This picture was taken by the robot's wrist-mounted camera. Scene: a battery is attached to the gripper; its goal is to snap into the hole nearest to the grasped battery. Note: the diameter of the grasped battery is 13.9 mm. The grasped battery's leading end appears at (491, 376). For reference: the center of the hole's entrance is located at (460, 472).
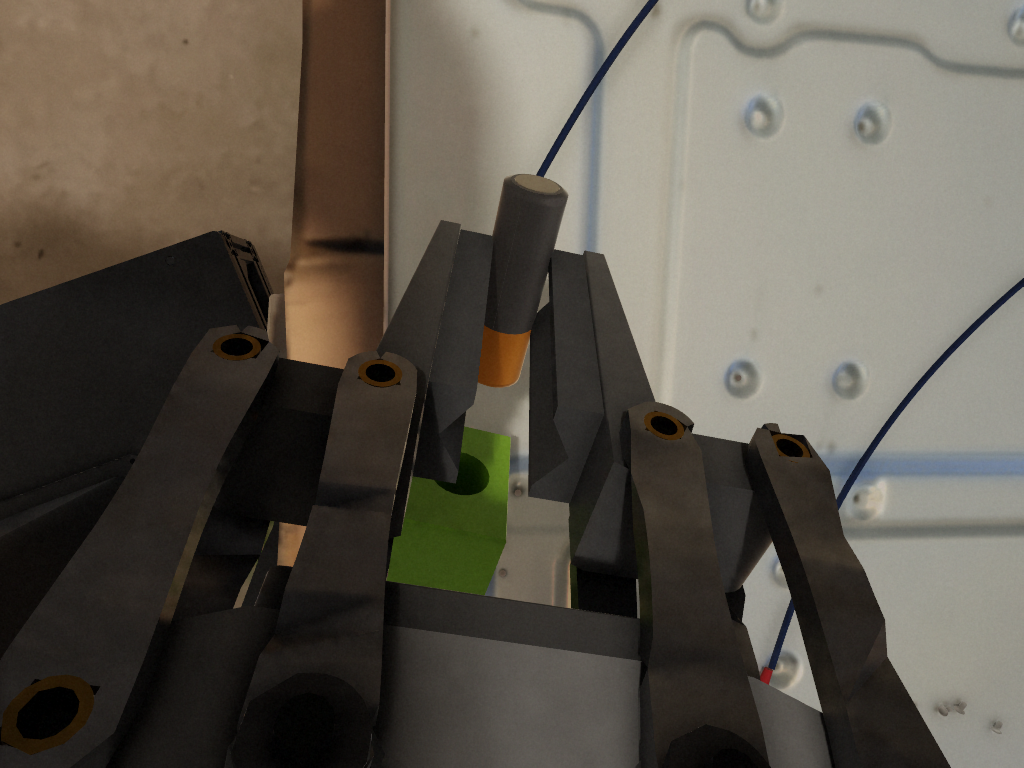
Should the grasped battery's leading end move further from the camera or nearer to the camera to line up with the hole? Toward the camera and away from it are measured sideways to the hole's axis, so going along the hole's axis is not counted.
nearer
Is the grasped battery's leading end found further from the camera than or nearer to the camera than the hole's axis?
further
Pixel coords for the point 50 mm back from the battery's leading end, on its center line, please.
(536, 185)
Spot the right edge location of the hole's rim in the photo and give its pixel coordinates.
(489, 481)
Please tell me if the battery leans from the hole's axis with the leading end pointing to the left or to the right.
right
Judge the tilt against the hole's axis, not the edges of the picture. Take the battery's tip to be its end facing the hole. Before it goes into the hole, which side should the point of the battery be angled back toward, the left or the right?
It should be angled back toward the left.
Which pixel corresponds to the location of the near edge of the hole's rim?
(453, 493)
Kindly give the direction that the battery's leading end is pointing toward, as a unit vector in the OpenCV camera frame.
[-0.21, 0.79, 0.57]
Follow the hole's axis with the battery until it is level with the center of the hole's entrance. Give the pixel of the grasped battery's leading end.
(462, 467)
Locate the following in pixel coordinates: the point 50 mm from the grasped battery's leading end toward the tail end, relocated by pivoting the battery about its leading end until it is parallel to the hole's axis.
(550, 189)
